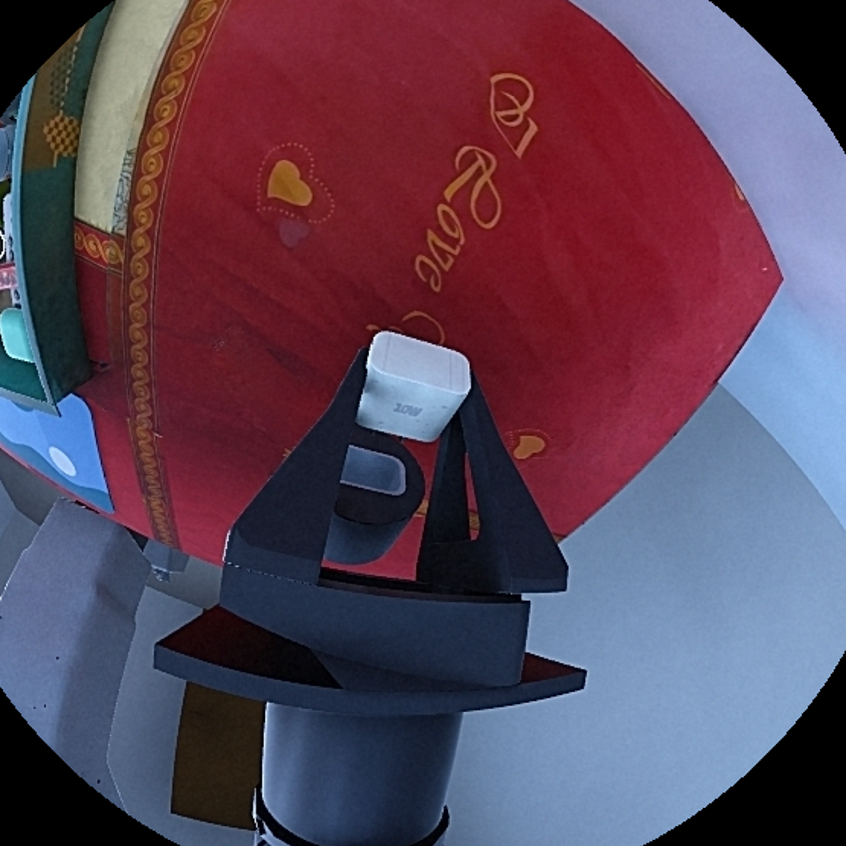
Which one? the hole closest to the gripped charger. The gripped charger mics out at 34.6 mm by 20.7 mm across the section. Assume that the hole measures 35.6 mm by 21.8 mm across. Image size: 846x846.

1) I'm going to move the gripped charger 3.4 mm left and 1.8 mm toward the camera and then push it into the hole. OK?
No. Tilt the gripped charger's tail end 17° away from the camera, pivoting on its leading end. Then make that move, and push it straight in.
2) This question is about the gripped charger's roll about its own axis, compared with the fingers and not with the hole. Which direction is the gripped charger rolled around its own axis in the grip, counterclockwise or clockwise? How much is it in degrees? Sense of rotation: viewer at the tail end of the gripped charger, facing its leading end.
1° clockwise
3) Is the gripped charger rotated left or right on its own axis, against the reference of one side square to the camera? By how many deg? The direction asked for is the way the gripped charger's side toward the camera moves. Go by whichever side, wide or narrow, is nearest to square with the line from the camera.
14° right
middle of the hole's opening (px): (363,467)
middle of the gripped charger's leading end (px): (387,434)
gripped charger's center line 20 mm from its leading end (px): (400,407)
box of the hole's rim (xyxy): [325, 444, 400, 491]
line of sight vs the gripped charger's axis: 35°
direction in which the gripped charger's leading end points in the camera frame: [-0.30, 0.59, 0.75]
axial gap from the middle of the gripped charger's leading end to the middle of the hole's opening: 22.0 mm
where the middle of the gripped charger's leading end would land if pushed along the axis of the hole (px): (371,468)
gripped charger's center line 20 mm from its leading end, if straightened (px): (404,397)
